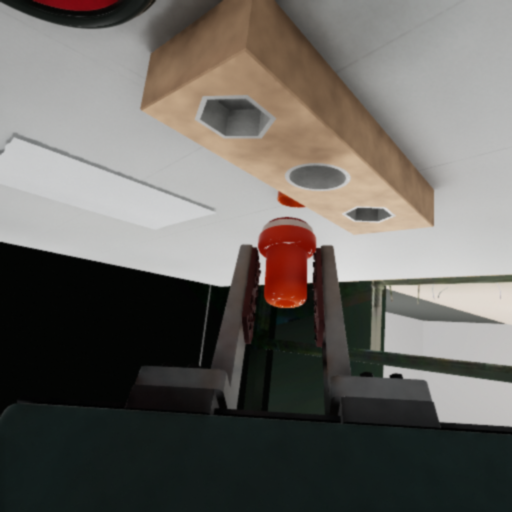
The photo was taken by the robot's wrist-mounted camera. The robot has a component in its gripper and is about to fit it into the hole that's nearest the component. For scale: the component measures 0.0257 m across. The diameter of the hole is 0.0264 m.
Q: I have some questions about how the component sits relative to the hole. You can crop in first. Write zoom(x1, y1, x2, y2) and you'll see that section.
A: zoom(240, 120, 460, 340)
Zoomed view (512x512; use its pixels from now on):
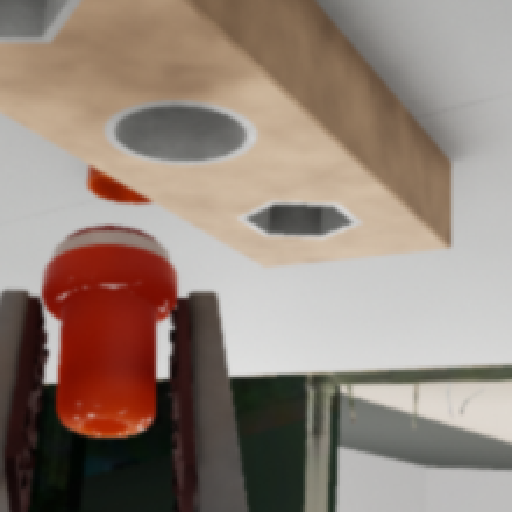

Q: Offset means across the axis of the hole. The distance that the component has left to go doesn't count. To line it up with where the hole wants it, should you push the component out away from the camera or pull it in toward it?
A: Push out

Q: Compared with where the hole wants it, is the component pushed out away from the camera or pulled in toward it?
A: Pulled in

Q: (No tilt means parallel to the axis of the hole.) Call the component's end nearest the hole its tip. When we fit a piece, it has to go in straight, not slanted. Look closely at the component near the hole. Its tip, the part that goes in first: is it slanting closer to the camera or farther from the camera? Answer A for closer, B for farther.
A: B

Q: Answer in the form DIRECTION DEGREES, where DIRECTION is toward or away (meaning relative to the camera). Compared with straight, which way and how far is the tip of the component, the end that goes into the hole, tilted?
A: away 13

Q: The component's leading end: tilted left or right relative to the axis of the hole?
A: Left

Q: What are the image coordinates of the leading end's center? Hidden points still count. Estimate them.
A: [110, 252]

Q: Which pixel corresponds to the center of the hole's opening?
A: [179, 135]

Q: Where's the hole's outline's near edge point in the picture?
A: [184, 105]

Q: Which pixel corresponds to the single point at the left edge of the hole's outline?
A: [114, 131]

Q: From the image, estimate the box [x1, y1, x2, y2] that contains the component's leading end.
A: [54, 223, 167, 278]

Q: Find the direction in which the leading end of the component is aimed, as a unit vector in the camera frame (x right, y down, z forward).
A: [0.06, -0.90, 0.42]

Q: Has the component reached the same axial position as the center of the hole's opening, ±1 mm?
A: No

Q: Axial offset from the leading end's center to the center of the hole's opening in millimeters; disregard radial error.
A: 26.6 mm

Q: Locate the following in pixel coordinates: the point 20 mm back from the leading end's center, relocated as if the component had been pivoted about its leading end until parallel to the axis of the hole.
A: [101, 353]

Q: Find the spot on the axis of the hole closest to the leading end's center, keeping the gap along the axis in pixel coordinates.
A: [170, 261]

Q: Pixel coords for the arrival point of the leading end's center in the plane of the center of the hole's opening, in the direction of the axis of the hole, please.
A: [122, 126]
